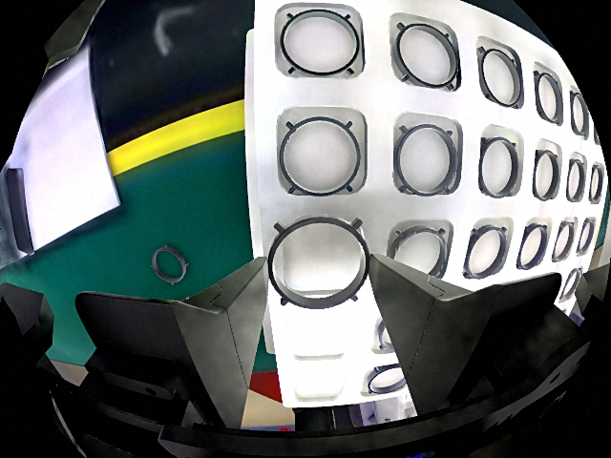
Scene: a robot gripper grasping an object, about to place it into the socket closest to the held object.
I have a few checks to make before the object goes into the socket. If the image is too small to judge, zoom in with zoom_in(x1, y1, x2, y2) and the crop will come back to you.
zoom_in(200, 110, 440, 350)
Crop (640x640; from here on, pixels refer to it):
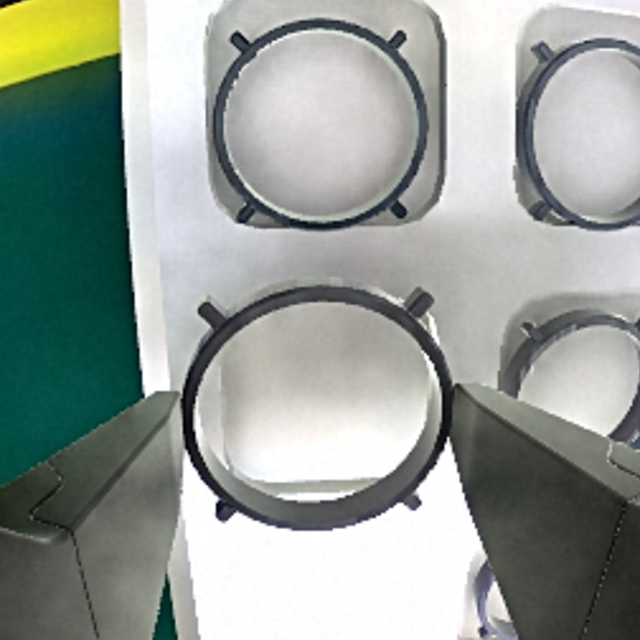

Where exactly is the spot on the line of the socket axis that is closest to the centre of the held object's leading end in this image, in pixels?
(349, 491)

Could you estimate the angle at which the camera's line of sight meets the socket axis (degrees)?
27

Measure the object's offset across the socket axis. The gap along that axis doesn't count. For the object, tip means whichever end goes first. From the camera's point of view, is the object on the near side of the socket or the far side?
The near side.

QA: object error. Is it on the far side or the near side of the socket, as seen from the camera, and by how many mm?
Near side, 20 mm

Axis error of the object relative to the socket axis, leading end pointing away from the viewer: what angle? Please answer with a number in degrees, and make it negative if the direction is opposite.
1

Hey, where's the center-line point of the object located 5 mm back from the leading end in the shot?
(318, 415)

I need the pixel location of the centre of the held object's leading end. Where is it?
(315, 402)

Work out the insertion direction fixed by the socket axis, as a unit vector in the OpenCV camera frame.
[-0.04, -0.32, 0.95]

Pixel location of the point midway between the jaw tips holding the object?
(310, 417)

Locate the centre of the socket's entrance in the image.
(328, 402)

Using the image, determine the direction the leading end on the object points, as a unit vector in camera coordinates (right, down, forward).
[-0.05, -0.31, 0.95]

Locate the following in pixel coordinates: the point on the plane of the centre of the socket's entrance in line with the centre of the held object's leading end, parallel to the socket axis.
(301, 328)
